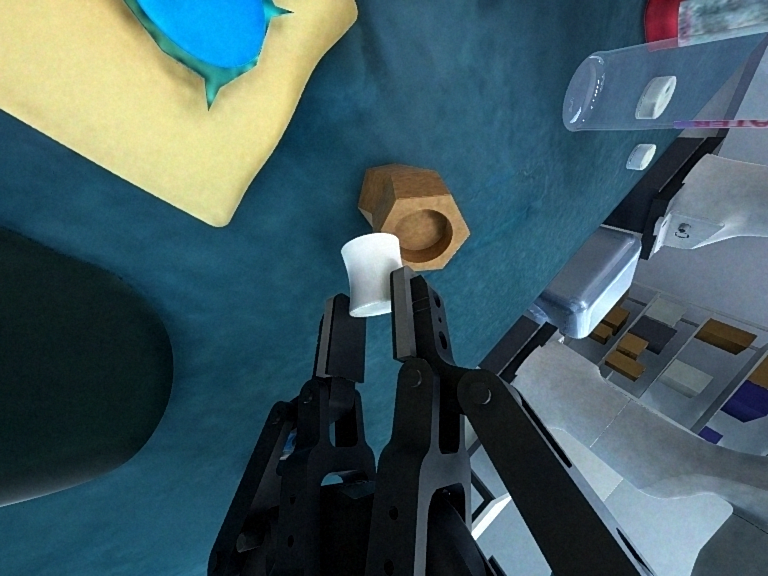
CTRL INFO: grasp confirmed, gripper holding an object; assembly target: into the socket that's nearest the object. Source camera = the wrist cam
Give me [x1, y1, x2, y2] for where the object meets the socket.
[260, 90, 520, 350]
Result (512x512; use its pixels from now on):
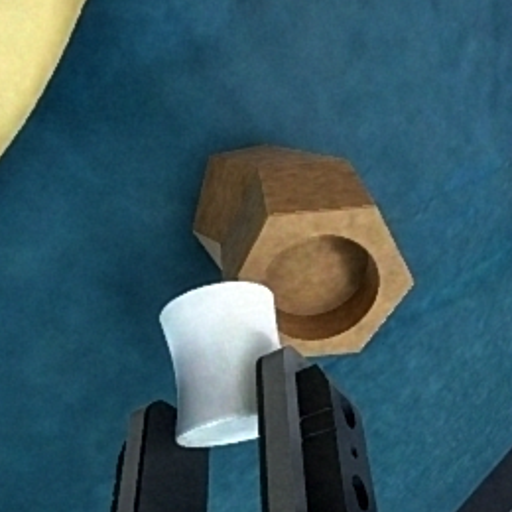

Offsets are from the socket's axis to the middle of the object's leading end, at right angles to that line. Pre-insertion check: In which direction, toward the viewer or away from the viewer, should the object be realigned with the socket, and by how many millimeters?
Away from the viewer, 6 mm

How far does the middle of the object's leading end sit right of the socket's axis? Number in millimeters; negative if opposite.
-26

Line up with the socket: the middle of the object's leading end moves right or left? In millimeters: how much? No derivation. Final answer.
right, 26 mm

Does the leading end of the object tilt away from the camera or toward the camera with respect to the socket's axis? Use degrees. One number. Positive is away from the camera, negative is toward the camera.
-34

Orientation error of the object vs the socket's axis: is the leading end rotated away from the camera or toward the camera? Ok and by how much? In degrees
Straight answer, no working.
toward, 34°

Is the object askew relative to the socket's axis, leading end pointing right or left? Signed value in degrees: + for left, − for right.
4

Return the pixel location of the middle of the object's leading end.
(217, 310)

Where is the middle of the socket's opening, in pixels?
(318, 292)

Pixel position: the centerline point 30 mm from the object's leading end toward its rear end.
(242, 427)

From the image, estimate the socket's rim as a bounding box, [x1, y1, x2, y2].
[259, 235, 379, 340]

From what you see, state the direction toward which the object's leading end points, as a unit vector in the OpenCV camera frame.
[-0.21, -0.95, 0.25]

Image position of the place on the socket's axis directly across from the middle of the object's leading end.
(324, 310)

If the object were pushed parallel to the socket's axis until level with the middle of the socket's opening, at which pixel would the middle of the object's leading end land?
(216, 291)

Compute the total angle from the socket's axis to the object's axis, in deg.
34°
